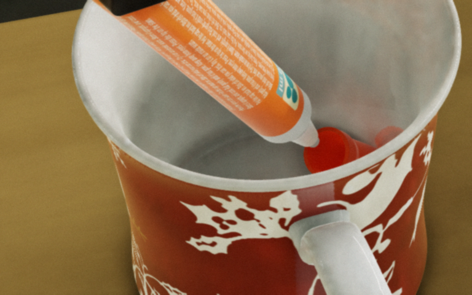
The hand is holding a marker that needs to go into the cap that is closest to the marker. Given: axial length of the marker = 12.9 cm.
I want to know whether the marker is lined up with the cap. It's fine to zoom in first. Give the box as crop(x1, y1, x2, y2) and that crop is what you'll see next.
crop(230, 90, 360, 220)
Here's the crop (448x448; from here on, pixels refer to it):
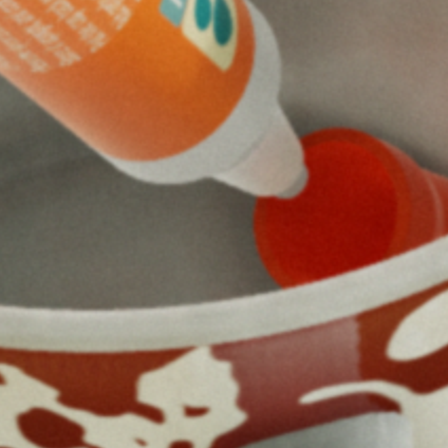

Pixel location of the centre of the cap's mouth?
(330, 215)

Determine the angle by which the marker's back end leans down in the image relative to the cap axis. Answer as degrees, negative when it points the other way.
-11.4

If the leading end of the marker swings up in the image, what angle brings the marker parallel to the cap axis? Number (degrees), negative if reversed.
+11.4

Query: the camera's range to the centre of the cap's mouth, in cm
27.8 cm

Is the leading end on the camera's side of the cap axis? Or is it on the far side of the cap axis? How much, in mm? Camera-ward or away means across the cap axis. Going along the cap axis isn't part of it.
2 mm to the far side

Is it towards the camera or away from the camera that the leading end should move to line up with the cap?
Towards

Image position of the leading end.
(290, 181)

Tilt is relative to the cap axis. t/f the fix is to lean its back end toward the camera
false

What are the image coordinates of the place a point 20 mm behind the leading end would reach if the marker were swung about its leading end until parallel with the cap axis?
(165, 144)

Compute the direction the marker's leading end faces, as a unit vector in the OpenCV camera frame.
[0.42, 0.30, 0.86]

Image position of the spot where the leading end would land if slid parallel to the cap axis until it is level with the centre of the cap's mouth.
(314, 188)

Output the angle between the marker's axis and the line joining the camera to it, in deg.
27.4

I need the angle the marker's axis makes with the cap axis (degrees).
12.9
